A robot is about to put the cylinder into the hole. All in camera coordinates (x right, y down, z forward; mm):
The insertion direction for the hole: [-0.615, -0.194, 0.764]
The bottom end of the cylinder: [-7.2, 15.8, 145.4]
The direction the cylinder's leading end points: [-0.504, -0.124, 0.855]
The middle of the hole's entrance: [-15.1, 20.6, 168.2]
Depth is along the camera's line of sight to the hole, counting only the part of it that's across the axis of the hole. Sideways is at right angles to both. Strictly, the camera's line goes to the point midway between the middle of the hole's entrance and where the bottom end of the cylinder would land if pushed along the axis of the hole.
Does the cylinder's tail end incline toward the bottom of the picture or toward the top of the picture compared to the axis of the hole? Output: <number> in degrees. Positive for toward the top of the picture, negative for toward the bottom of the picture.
0

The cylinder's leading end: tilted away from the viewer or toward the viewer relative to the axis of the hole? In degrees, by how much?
away, 9 degrees

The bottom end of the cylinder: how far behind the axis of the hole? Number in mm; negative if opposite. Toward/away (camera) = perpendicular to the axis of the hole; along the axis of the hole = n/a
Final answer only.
-11.2

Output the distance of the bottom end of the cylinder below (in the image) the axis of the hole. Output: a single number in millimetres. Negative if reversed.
-4.8
